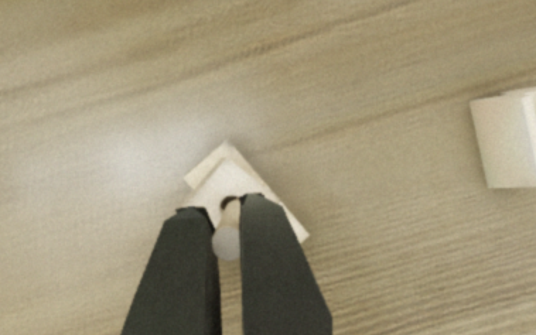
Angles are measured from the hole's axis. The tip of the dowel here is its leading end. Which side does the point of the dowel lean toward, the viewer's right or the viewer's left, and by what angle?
The viewer's right, 9°
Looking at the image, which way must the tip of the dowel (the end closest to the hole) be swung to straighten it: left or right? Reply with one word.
left
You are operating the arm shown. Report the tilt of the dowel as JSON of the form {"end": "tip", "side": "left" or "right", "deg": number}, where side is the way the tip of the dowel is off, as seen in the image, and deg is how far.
{"end": "tip", "side": "right", "deg": 9}
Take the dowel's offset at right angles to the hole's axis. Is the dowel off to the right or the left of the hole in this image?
The right
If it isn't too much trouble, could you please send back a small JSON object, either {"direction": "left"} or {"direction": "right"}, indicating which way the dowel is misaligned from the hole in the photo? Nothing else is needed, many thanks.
{"direction": "right"}
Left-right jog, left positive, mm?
1.6 mm
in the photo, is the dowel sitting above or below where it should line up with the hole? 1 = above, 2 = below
2
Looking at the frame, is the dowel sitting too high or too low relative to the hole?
Too low
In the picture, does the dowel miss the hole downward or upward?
It misses downward in the picture.
